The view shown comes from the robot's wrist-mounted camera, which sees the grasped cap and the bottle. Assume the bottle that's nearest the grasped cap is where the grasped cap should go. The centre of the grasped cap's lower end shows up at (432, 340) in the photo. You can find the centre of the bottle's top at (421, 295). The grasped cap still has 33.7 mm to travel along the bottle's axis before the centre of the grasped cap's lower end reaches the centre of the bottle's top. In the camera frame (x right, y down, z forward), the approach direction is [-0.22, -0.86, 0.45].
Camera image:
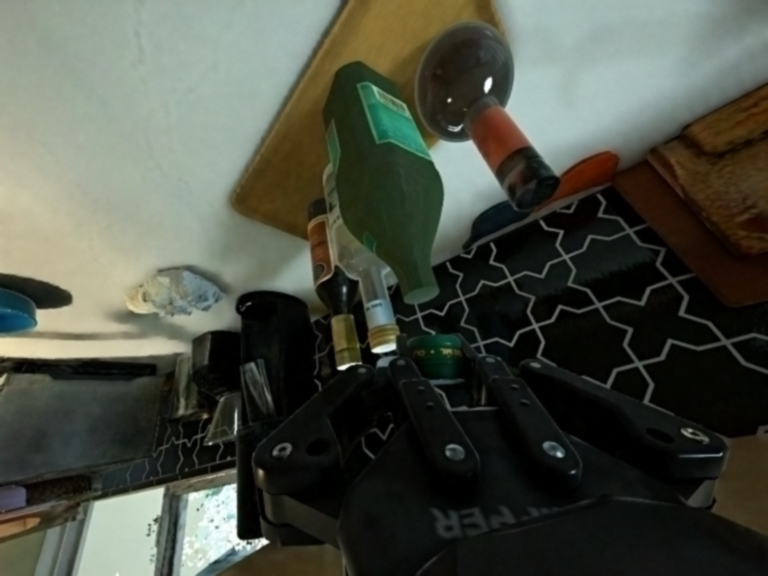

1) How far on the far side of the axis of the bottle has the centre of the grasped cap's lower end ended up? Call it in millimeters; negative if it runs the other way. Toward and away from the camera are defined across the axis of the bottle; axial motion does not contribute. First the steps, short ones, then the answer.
Leading end at (432, 340), bottle at (421, 295)
Gap along the axis ≈ 33.7 mm
Pushed straight on, it lands at (416, 291)
Its miss has a component of 5.8 px nearer to the camera
Scale that way ≈ 0.6 px/mm
Offset = 5.8 / 0.6 = 9.7 mm
Answer: -9.7

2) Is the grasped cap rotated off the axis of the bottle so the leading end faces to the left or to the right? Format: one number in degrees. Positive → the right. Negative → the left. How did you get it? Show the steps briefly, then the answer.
Leading end at (432, 340)
20 mm back along its center line: (436, 376)
If it were straight, that would be at (443, 375)
The difference has a component of 7.1 px to the left
At about 1.81 px/mm, that's 7.1 / 1.81 = 3.9 mm
Its rear end leans asin(3.9 / 20) = 11° that way, so its leading end points to the right
Answer: 11

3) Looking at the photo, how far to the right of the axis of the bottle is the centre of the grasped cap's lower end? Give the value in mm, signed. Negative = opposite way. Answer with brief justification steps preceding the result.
Leading end at (432, 340), bottle at (421, 295)
Gap along the axis ≈ 33.7 mm
Pushed straight on, it lands at (416, 291)
Its miss has a component of 3.0 px to the left
Scale that way ≈ 1.51 px/mm
Offset = 3.0 / 1.51 = 2.0 mm
Answer: -2.0
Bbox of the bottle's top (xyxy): [403, 286, 439, 304]
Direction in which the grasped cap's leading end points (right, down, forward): [-0.02, -0.90, 0.43]
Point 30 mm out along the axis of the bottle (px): (435, 337)
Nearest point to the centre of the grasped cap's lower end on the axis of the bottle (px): (436, 343)
